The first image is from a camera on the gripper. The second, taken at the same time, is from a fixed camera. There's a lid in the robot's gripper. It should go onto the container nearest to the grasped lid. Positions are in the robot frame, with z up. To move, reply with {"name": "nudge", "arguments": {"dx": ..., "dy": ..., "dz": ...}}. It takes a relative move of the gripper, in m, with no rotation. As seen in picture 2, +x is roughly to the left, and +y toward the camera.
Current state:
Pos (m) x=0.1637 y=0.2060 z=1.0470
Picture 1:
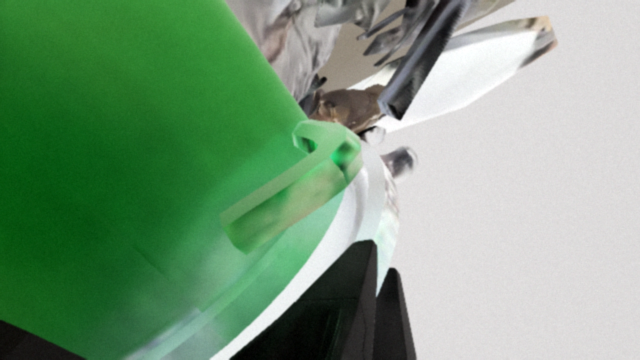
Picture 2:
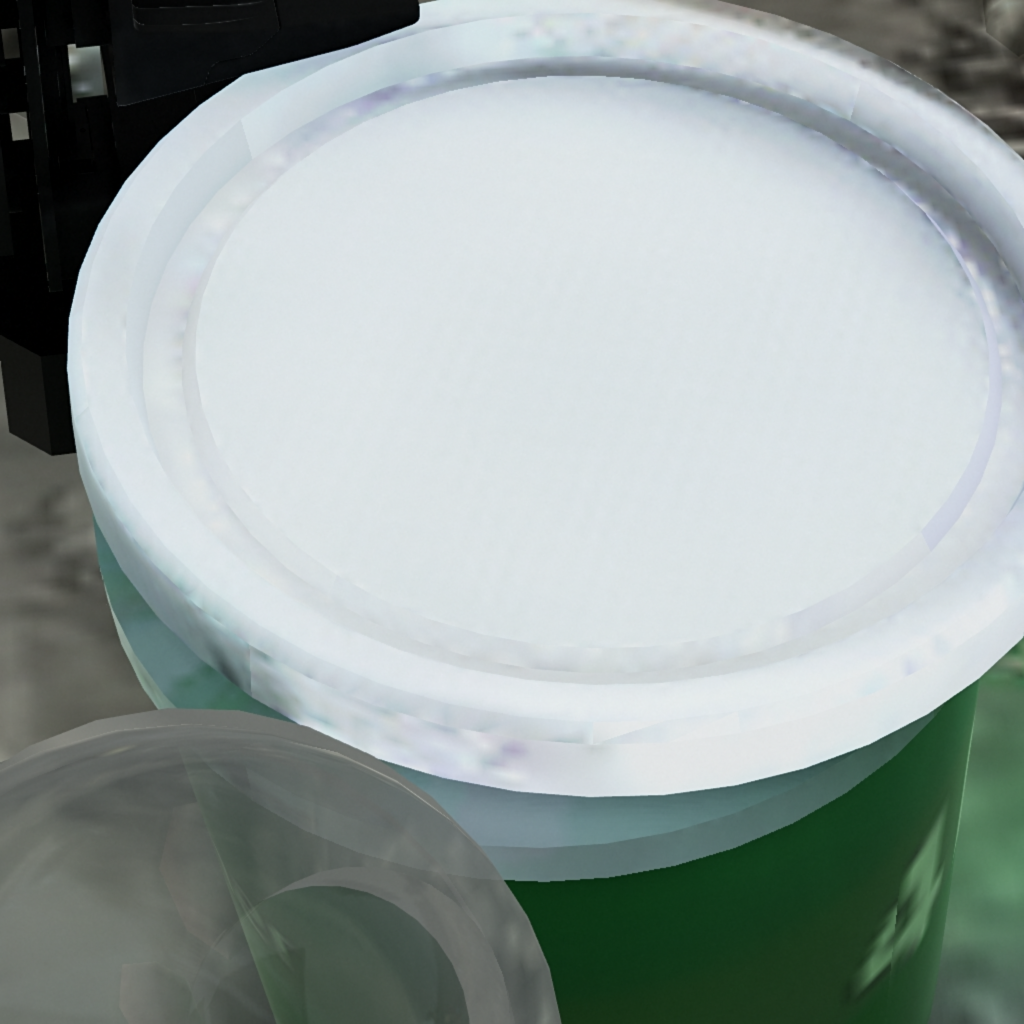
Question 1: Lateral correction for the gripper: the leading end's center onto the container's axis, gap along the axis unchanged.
{"name": "nudge", "arguments": {"dx": 0.0087, "dy": 0.0078, "dz": 0.0000}}

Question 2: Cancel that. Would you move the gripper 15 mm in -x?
{"name": "nudge", "arguments": {"dx": -0.0150, "dy": 0.0000, "dz": 0.0000}}
